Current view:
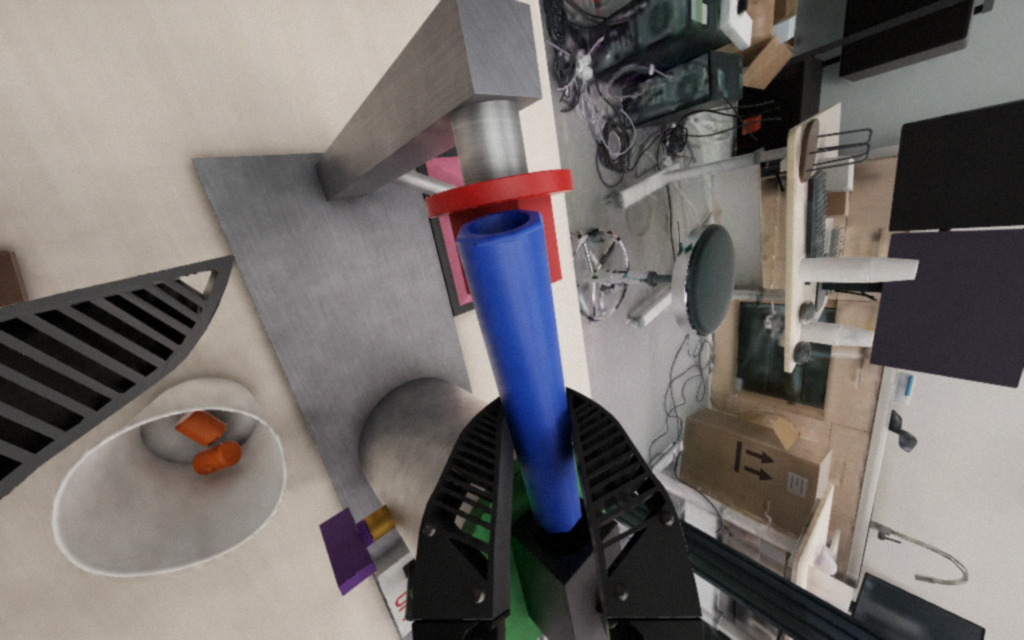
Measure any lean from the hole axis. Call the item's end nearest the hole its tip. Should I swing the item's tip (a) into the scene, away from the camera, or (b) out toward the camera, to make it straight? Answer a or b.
b
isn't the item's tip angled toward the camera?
no
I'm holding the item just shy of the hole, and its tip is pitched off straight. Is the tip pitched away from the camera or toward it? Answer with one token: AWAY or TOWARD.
AWAY
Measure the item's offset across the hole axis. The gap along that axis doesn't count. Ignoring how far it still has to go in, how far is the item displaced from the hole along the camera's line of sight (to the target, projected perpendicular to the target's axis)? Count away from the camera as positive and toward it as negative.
+2 mm
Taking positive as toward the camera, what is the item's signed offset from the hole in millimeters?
-2 mm
